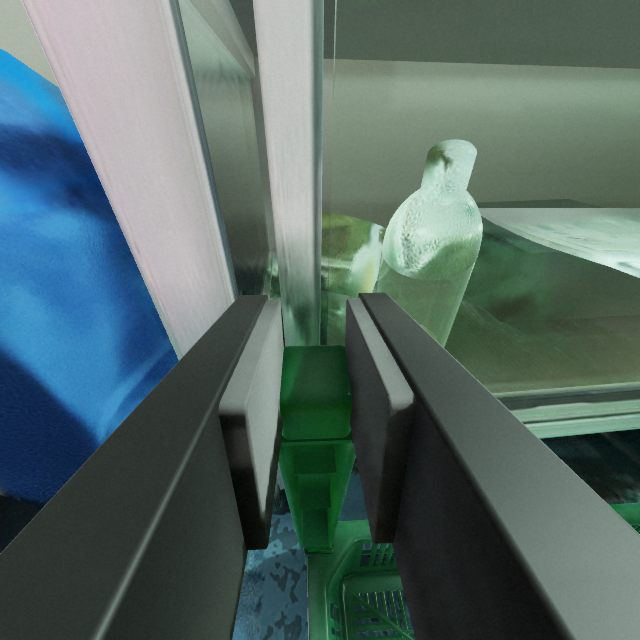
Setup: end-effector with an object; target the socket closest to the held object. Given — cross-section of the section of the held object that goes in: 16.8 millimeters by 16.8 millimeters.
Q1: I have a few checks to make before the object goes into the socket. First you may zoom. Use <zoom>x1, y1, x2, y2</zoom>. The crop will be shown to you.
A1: <zoom>260, 480, 360, 580</zoom>
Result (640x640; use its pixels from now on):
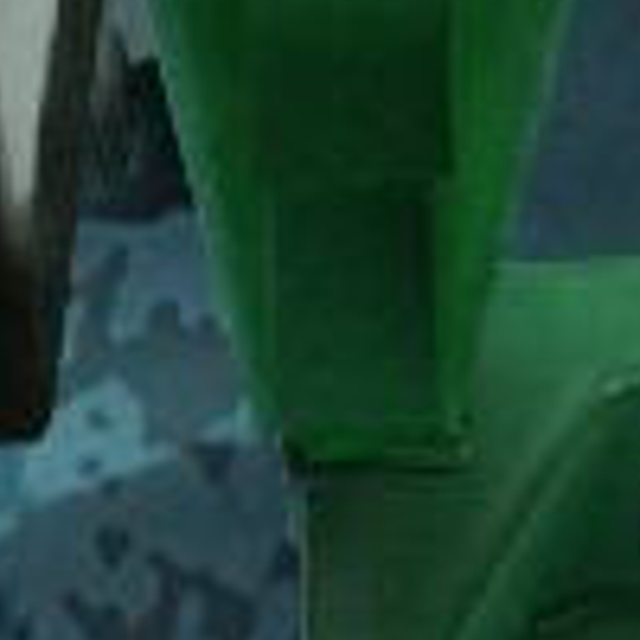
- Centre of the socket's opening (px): [373, 351]
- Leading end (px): [354, 342]
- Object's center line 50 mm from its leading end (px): [354, 242]
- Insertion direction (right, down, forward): [-0.01, 0.81, 0.59]
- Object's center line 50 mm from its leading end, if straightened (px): [352, 176]
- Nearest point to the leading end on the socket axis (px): [373, 347]
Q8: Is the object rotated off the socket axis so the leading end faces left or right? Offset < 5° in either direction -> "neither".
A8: neither
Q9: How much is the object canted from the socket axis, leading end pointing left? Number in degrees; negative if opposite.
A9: 0
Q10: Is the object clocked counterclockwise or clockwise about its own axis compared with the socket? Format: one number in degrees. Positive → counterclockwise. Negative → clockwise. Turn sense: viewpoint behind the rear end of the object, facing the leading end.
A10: -1
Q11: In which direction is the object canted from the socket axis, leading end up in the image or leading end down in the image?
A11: Up
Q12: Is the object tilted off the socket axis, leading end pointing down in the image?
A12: No
